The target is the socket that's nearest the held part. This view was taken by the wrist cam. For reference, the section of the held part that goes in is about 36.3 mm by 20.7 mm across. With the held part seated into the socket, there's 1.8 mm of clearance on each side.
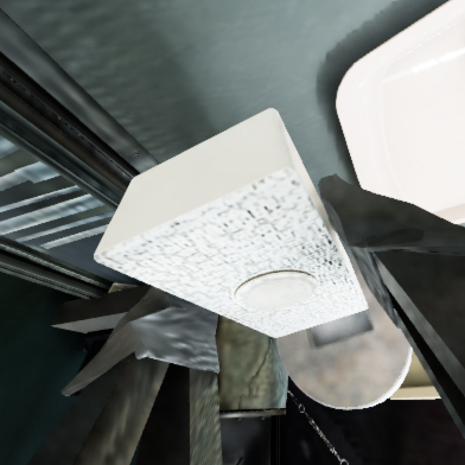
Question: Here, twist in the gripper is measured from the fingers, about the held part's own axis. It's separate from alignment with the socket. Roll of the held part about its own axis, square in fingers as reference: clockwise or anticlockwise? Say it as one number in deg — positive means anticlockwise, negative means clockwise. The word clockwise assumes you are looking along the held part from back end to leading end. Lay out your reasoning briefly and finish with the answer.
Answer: Across its leading end, its midline runs from [271, 310] to [358, 281]
Square in the fingers, that would run from [272, 312] to [357, 279]
So it's rolled about 2° clockwise
Final answer: -2

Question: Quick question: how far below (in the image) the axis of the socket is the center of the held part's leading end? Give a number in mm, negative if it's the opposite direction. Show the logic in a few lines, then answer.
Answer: Leading end at [313, 296], socket at [334, 318]
Gap along the axis ≈ 65.4 mm
Pushed straight in, it lands at [349, 331]
Its miss has a component of 14.7 px toward the bottom of the picture
Scale that way ≈ 1.85 px/mm
Offset = 14.7 / 1.85 = 7.9 mm
Final answer: 7.9

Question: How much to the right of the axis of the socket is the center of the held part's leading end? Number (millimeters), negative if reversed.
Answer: 7.4

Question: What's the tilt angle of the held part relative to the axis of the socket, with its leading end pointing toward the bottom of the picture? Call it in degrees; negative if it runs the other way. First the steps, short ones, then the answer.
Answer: Leading end at [313, 296]
50 mm back along its center line: [247, 229]
If it were straight, that would be at [245, 228]
The difference has a component of 1.4 px toward the bottom of the picture
At about 3.55 px/mm, that's 1.4 / 3.55 = 0.4 mm
Its back end leans asin(0.4 / 50) = 0° that way
Final answer: 0

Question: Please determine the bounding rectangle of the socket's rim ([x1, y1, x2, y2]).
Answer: [301, 288, 374, 350]

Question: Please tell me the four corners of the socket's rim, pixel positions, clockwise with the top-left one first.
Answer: [301, 308], [357, 288], [374, 329], [310, 350]

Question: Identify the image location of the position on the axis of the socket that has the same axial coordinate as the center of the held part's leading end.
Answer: [295, 279]
